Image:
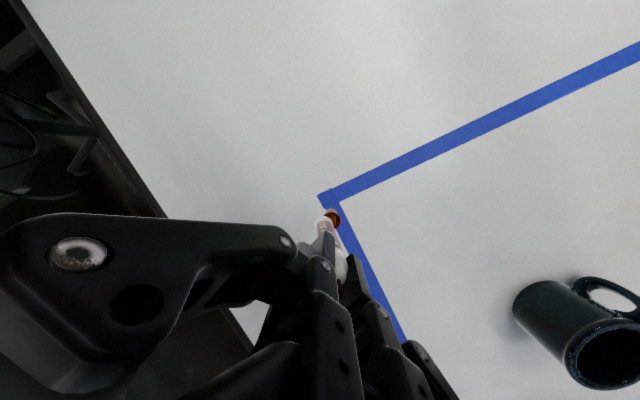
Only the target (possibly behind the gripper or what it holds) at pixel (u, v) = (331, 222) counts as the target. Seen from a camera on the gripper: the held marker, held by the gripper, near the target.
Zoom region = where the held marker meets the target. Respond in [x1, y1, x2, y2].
[270, 180, 370, 280]
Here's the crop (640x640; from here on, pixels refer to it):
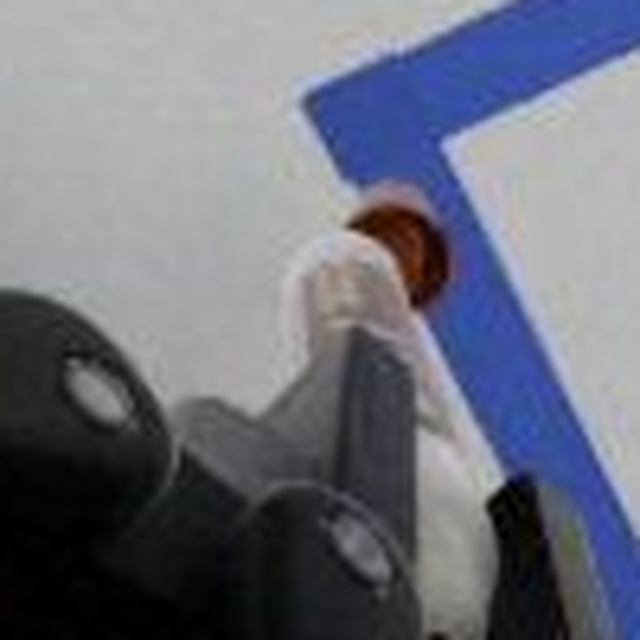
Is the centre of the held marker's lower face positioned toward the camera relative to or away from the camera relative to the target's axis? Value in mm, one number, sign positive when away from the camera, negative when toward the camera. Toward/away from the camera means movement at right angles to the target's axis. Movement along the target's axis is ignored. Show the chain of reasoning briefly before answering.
Leading end at (341, 288), target at (392, 273)
Gap along the axis ≈ 6.3 mm
Pushed straight on, it lands at (342, 275)
Its miss has a component of 3.6 px away from the camera
Scale that way ≈ 6.16 px/mm
Offset = 3.6 / 6.16 = 0.6 mm
Answer: 0.6
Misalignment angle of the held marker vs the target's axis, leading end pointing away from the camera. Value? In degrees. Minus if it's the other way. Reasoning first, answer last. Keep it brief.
If it were straight, the held marker would be seen about 19° from end-on
It's seen about 15° from end-on
Its rear end leans 19 - 15 = 4° toward the camera, so its leading end points away from the camera
Answer: 4
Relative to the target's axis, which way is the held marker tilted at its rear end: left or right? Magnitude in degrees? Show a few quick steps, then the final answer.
Leading end at (341, 288)
10 mm back along its center line: (344, 306)
If it were straight, that would be at (338, 312)
The difference has a component of 5.8 px right
At about 7.0 px/mm, that's 5.8 / 7.0 = 0.8 mm
Its rear end leans asin(0.8 / 10) = 5° that way, so its leading end points left
Answer: Right, 5°
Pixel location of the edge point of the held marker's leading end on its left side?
(282, 287)
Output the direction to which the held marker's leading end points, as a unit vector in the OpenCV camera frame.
[-0.04, -0.14, 0.99]
